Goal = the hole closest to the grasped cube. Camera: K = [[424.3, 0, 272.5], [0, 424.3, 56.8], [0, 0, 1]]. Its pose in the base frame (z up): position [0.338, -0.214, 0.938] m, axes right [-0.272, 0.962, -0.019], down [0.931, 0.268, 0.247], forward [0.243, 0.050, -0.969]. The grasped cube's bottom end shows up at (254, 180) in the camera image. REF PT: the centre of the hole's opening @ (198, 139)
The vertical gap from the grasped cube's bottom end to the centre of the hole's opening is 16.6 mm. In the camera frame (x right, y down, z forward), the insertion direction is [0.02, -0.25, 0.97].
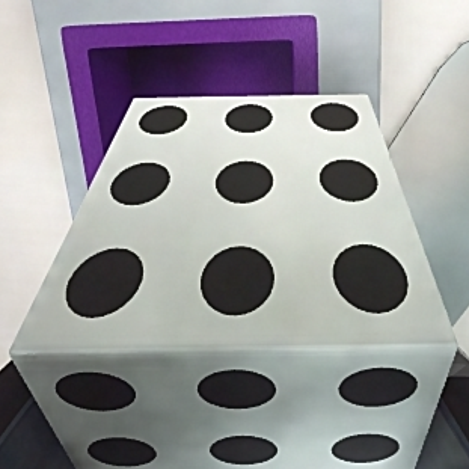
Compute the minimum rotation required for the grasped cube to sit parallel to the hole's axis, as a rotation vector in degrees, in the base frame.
[5, -14, 0]

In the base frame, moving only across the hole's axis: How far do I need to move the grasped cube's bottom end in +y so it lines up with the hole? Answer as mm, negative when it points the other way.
-19

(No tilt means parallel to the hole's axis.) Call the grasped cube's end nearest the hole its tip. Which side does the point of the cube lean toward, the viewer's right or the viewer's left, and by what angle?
The viewer's left, 5°

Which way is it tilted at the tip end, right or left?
left

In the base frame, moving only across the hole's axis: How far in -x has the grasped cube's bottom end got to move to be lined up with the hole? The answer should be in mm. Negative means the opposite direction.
-1

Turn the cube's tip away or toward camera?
away

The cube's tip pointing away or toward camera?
toward

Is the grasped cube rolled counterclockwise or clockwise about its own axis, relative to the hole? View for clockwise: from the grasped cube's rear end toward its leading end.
Clockwise

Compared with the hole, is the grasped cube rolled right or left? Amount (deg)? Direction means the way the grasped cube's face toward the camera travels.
Right, 2°

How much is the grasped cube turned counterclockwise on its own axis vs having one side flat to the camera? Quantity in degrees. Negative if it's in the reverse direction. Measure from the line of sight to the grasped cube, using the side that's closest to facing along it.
+4

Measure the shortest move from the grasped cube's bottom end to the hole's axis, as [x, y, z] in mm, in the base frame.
[1.0, -18.7, 0.0]

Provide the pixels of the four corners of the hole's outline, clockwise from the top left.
(86, 48), (293, 39), (300, 222), (115, 228)

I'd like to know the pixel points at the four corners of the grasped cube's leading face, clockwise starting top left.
(132, 96), (368, 92), (351, 247), (165, 250)

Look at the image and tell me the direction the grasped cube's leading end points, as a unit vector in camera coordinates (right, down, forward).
[-0.01, -0.48, 0.88]

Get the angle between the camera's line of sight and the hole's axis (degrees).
27°

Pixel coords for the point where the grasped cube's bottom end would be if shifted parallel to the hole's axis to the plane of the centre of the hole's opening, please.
(258, 152)
